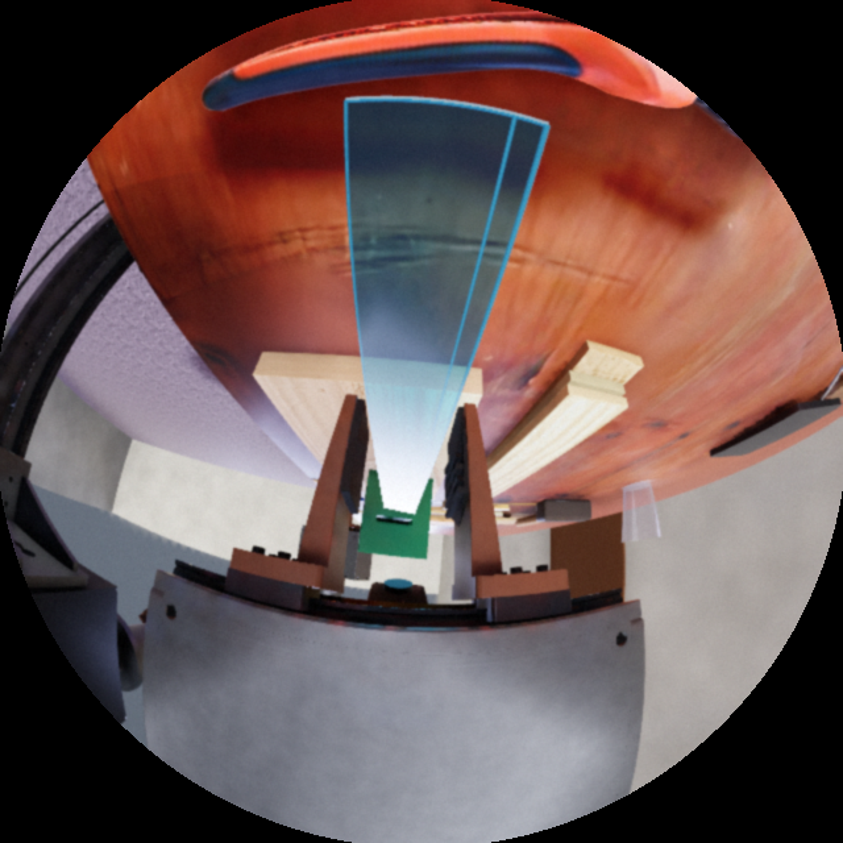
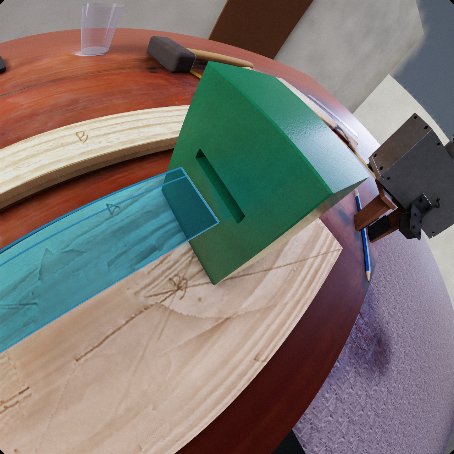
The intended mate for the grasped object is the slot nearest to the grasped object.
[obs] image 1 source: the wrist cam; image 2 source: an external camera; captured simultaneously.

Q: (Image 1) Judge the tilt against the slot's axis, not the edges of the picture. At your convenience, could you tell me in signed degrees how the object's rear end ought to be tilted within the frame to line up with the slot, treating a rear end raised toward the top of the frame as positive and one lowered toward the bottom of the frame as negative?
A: -2°

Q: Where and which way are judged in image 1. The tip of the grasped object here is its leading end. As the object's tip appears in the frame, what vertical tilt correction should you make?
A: Tip tilted up

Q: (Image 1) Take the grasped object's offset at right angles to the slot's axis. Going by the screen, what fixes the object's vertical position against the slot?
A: Bring it lower

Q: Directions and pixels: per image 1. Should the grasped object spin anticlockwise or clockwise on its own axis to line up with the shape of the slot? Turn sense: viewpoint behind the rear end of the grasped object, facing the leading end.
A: anticlockwise

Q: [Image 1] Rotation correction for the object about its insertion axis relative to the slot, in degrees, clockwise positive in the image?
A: -6

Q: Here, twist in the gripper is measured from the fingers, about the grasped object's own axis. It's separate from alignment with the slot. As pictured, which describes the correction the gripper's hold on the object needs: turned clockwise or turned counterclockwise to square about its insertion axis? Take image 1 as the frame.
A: It needs to be turned counterclockwise.

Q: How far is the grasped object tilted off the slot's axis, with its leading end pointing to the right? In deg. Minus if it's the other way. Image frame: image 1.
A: 8

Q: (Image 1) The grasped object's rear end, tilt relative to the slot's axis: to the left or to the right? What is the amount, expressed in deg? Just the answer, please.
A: left, 8°
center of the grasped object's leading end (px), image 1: [399, 510]
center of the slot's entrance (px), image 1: [394, 520]
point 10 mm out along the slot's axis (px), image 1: [395, 519]
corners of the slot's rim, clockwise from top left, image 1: [376, 514], [412, 519], [412, 525], [375, 520]
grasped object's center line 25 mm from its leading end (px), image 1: [399, 506]
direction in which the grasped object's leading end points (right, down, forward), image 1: [-0.09, 0.46, 0.88]
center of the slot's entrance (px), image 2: [217, 183]
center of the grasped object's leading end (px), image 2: [200, 193]
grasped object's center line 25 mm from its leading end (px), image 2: [154, 214]
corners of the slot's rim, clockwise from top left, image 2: [199, 147], [245, 216], [237, 224], [195, 157]
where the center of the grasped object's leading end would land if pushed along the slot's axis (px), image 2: [205, 192]
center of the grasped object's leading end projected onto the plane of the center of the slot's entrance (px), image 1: [399, 510]
